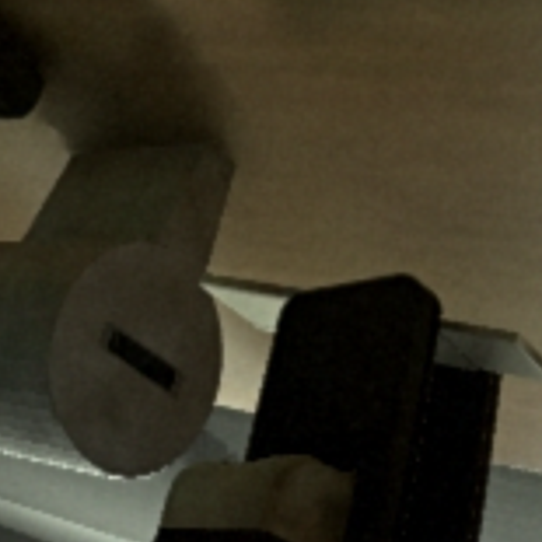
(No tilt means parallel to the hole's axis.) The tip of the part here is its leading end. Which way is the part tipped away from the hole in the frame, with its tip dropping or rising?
rising

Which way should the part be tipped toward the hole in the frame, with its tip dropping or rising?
dropping

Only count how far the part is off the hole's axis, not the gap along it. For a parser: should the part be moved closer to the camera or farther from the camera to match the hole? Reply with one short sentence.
It should be moved farther from the camera.

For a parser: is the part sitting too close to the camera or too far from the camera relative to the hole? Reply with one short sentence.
It is too close to the camera.

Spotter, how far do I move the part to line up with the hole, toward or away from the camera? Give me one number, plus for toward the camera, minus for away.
-6 mm

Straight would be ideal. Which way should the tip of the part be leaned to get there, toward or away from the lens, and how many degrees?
Toward the lens, 6°

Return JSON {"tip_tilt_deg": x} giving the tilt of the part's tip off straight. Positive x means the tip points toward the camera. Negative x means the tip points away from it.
{"tip_tilt_deg": -6}

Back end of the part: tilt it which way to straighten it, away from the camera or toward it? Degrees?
Away from the camera, 6°

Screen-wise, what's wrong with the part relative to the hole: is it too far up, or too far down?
It's too far up on the screen.
